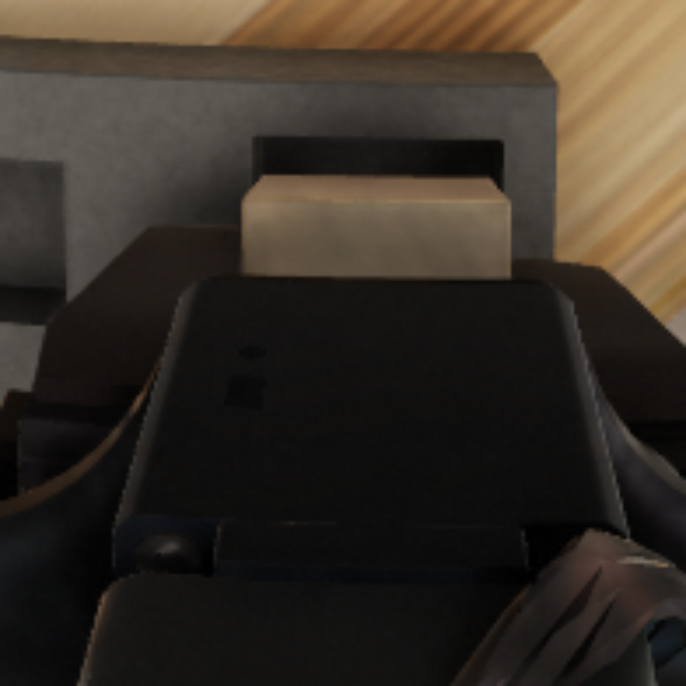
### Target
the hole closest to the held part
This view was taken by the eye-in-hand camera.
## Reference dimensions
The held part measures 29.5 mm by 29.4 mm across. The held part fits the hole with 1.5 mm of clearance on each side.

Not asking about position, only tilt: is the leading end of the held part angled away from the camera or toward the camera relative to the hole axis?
Away

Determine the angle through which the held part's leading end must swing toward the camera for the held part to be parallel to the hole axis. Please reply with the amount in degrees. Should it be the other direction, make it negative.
8

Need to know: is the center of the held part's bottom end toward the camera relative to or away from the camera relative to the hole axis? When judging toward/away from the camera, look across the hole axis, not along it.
Away

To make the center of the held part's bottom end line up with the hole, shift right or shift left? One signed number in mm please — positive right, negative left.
0
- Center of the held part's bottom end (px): [375, 288]
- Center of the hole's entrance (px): [377, 258]
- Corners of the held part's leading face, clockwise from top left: [261, 173], [490, 176], [489, 397], [261, 395]
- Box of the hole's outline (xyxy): [252, 134, 504, 374]
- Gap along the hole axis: 3 mm
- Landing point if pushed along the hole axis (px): [375, 281]
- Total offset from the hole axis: 3 mm
